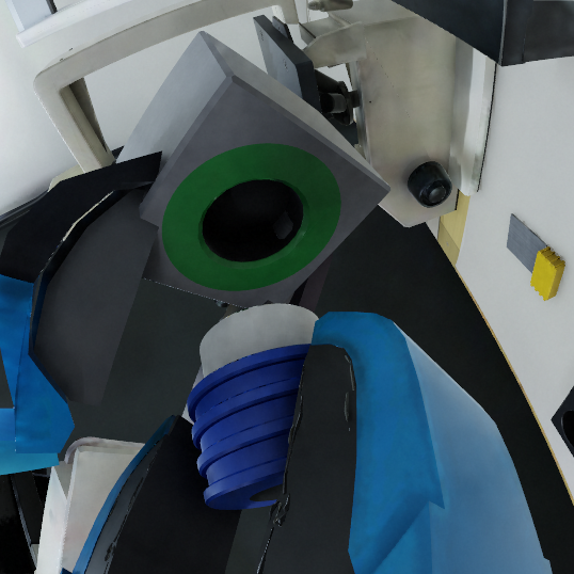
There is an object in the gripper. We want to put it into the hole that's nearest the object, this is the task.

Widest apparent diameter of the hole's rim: 110 px
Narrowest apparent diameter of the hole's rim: 83 px
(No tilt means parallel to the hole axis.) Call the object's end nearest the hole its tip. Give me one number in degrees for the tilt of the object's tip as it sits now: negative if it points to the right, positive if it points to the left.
-3°
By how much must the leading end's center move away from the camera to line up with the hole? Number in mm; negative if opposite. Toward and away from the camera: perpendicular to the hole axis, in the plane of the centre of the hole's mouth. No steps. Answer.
-5
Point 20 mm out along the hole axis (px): (273, 272)
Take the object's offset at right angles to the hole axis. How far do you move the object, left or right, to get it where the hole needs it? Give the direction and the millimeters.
10 mm right
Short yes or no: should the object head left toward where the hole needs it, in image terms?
No
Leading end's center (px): (260, 340)
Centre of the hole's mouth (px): (254, 227)
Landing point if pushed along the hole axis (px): (230, 249)
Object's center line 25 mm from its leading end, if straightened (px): (292, 426)
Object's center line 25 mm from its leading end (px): (286, 429)
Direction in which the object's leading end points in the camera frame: [-0.28, -0.66, 0.70]
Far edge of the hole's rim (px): (266, 263)
